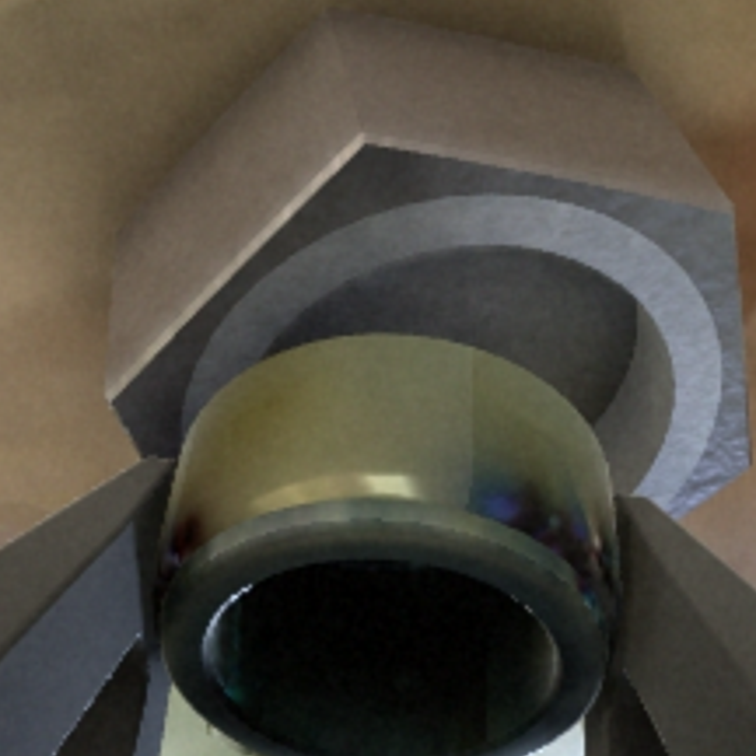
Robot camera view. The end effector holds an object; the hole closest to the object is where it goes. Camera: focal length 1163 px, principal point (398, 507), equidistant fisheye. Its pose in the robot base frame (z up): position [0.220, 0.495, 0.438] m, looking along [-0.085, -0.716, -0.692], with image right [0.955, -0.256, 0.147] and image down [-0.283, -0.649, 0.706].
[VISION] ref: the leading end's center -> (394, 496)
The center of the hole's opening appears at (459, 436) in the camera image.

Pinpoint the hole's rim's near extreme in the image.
(420, 252)
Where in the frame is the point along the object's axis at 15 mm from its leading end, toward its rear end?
(383, 644)
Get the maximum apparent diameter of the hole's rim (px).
450 px
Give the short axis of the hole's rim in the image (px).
329 px
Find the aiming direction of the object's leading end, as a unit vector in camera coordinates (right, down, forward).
[0.05, -0.73, 0.68]
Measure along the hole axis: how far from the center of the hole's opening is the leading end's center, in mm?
4.3 mm
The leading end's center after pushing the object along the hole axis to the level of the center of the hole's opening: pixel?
(386, 461)
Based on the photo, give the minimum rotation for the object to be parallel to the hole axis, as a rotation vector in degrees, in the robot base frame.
[2, 11, 0]
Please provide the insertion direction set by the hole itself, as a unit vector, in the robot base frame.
[0.00, 0.00, -1.00]
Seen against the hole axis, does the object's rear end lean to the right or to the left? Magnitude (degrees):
Left, 11.2°
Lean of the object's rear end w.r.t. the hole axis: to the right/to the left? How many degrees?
Left, 11.2°
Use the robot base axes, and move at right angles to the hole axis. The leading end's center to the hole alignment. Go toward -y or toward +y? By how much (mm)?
+y, 0.4 mm
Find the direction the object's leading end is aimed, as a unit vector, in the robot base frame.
[0.19, -0.03, -0.98]
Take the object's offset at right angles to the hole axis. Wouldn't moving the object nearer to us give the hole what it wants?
Yes
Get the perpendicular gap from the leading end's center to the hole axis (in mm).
6.5 mm
